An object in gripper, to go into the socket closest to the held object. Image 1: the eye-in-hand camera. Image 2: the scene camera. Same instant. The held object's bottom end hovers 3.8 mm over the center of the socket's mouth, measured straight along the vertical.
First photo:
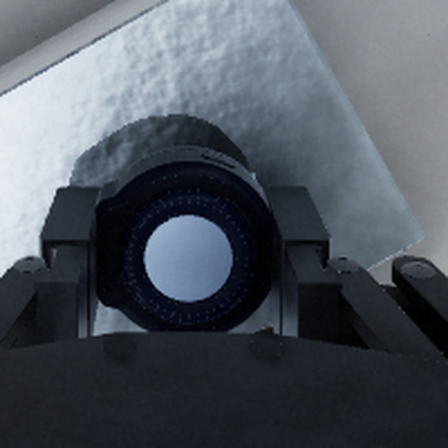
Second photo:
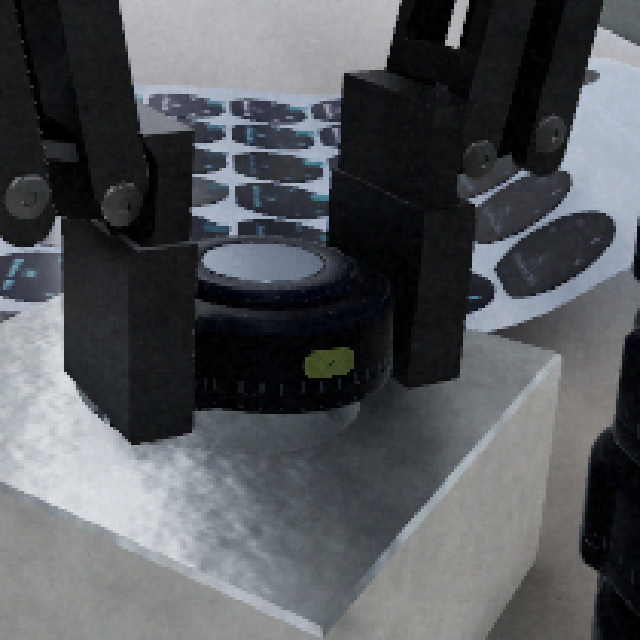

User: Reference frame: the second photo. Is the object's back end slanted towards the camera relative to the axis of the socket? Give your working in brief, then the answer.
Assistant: Leading end at [254, 362]
10 mm back along its center line: [255, 280]
If it were straight, that would be at [260, 281]
The difference has a component of 1.2 px away from the camera
At about 3.26 px/mm, that's 1.2 / 3.26 = 0.4 mm
Its back end leans asin(0.4 / 10) = 2° that way, so its leading end points towards the camera
Final answer: No
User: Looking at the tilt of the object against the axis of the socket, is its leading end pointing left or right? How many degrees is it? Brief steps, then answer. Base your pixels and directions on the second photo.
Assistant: Leading end at [254, 362]
10 mm back along its center line: [255, 280]
If it were straight, that would be at [260, 281]
The difference has a component of 4.5 px left
At about 8.84 px/mm, that's 4.5 / 8.84 = 0.5 mm
Its back end leans asin(0.5 / 10) = 3° that way, so its leading end points right
Final answer: Right, 3°
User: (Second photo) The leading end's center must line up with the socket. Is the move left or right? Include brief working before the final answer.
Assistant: Leading end at [254, 362], socket at [216, 384]
Gap along the axis ≈ 3.8 mm
Pushed straight in, it lands at [252, 392]
Its miss has a component of 36.5 px right
Scale that way ≈ 8.62 px/mm
Offset = 36.5 / 8.62 = 4.2 mm
Final answer: Left
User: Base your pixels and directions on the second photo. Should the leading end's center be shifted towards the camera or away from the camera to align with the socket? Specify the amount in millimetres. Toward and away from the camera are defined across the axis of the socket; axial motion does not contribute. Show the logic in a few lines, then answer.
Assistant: The second photo: leading end at [254, 362], socket at [216, 384]
The first photo: leading end at [180, 229], socket at [162, 203]
Let g be the gap along the axis, d the offset away from the second photo's camera, and s the offset to the right in the second photo
s ≈ 4.2 mm
In the second photo it looks 2.9 mm out along the axis: 0.9 g + 0.44 d - 0.01 s = 2.9
In the first photo it looks 4.5 mm out along the axis: 0.39 g - 0.75 d + 0.54 s = 4.5
Solving: g = 3.8 mm, d = -1.0 mm
Final answer: Away, 1.0 mm
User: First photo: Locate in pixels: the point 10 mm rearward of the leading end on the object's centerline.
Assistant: [182, 253]
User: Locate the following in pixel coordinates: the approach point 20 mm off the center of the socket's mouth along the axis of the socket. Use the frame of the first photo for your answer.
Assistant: [165, 256]
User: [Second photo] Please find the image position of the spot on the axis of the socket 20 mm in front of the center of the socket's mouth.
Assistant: [226, 224]
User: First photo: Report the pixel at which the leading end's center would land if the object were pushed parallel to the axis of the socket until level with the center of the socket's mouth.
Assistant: [179, 220]
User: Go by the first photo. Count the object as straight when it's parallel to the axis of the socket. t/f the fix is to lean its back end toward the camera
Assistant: false
